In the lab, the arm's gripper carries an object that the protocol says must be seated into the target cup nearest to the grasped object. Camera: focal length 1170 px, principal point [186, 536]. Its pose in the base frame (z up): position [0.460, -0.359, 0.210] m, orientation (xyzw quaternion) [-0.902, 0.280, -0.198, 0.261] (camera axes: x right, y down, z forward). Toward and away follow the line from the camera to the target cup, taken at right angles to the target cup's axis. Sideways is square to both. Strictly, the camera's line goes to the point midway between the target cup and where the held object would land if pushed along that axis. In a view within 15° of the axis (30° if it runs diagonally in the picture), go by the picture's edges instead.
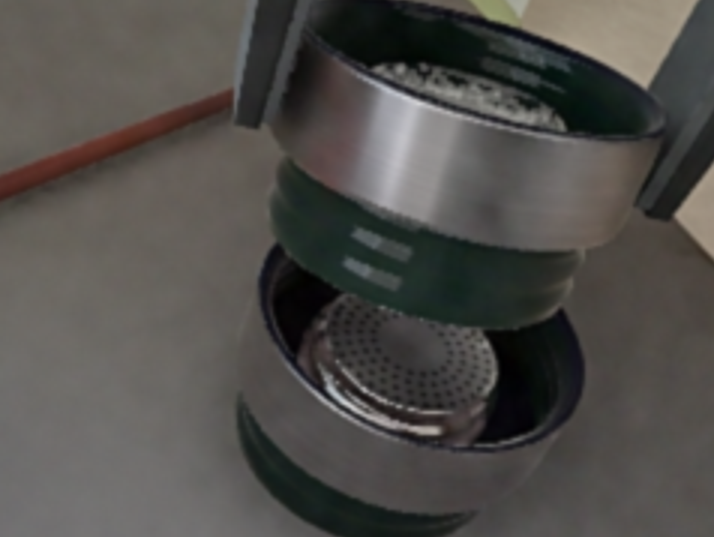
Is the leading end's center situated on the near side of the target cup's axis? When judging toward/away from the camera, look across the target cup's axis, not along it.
No
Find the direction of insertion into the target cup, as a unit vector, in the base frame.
[0.00, 0.00, -1.00]
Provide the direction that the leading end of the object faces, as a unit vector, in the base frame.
[-0.16, -0.19, -0.97]
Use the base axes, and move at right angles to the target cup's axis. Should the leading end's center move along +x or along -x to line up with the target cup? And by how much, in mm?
1 mm -x
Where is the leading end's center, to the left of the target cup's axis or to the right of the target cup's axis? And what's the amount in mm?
8 mm left
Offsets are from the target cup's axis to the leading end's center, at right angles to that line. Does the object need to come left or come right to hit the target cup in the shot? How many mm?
Right, 8 mm
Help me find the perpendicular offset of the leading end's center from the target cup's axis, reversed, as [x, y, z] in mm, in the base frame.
[-1.1, -9.5, 0.0]
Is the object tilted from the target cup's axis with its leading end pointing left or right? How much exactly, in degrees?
5 degrees right
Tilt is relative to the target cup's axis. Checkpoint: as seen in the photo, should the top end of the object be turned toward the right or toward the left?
right
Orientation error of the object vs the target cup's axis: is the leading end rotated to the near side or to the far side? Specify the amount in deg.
14 degrees to the near side
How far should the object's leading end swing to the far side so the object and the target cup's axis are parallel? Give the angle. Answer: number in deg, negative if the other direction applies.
14
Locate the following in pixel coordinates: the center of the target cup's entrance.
[424, 320]
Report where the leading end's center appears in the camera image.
[413, 252]
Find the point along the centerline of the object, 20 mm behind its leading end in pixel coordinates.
[448, 153]
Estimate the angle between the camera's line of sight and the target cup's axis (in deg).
52
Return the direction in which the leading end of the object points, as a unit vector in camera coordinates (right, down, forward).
[-0.21, 0.77, 0.61]
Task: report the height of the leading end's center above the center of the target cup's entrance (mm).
10
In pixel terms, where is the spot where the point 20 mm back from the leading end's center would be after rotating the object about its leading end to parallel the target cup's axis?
[453, 167]
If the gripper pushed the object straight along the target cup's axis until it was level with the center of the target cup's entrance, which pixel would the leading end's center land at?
[396, 288]
